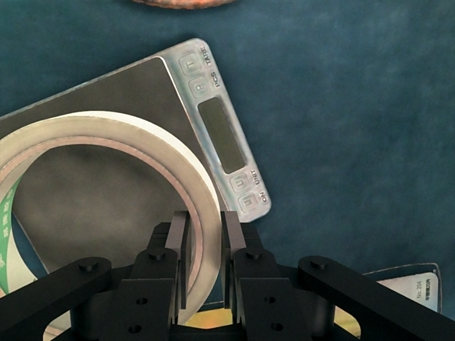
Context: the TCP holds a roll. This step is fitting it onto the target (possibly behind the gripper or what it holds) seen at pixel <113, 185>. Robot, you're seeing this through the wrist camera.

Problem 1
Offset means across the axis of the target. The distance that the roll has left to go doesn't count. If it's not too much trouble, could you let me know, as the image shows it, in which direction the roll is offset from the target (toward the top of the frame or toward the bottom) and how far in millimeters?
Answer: Toward the bottom of the frame, 10.7 mm
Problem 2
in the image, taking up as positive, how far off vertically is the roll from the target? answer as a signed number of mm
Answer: -10.7 mm
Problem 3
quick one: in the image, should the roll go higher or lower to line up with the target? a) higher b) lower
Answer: a
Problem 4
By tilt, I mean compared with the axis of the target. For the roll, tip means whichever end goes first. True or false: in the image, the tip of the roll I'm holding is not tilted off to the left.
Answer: True
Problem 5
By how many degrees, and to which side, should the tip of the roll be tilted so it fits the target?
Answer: 7° to the left
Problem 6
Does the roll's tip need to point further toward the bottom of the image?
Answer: Yes
